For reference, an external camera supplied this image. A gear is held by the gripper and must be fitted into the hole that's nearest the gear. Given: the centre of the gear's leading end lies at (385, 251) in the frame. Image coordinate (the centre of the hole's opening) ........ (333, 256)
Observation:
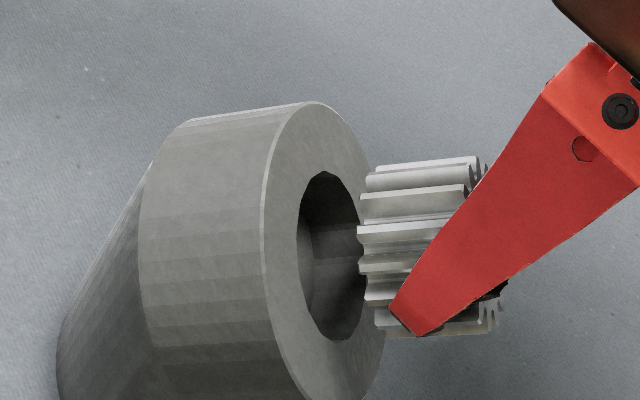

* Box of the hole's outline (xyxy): [296, 170, 365, 343]
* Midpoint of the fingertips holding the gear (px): (430, 282)
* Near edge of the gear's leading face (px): (355, 254)
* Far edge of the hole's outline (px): (365, 253)
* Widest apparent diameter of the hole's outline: 173 px
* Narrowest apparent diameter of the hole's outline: 68 px
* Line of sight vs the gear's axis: 71 deg
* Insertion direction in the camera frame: [-0.91, 0.10, 0.40]
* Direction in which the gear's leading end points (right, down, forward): [-0.93, 0.09, 0.37]
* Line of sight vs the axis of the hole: 67 deg
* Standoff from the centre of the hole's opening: 14 mm
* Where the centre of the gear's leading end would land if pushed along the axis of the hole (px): (332, 256)

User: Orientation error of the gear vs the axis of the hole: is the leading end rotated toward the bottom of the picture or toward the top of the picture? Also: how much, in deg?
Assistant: Up, 1 deg

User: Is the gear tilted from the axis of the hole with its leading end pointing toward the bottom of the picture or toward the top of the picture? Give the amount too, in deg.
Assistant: Up, 1 deg

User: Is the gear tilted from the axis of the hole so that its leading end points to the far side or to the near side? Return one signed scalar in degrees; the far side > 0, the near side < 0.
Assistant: -2

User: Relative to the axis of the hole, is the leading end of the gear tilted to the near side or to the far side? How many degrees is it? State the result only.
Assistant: Near side, 2 deg

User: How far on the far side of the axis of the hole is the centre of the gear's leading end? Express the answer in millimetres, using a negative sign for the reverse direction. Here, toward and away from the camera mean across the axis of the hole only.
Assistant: 0
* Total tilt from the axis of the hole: 2 deg
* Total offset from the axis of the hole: 0 mm
